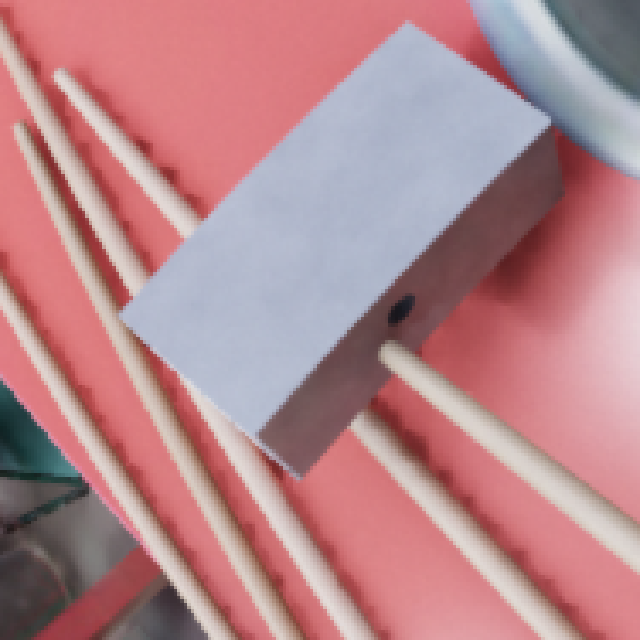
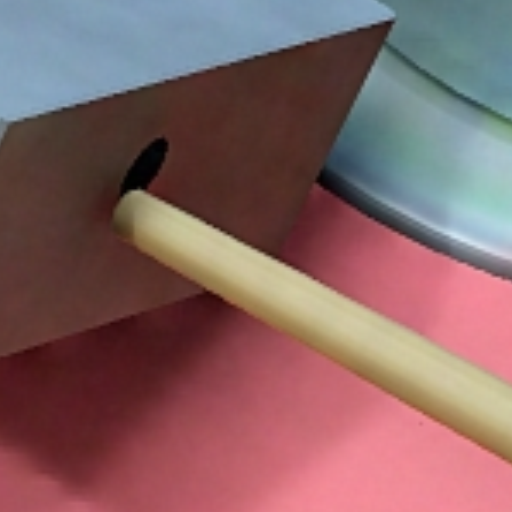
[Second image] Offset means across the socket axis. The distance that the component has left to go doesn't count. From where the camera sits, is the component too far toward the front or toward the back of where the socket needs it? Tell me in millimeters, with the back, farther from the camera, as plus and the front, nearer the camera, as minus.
-5.6 mm

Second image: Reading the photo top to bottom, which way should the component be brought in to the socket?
Toward the top

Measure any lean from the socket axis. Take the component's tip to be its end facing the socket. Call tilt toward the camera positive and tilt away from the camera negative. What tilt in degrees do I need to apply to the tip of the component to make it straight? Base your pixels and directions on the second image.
+2°

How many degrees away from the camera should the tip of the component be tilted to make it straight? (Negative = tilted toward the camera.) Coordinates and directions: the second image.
-2°

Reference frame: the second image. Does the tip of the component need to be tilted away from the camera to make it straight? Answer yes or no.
no

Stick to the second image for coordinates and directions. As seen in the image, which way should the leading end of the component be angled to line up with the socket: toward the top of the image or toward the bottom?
top

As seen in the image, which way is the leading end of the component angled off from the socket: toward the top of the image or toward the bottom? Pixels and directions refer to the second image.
bottom
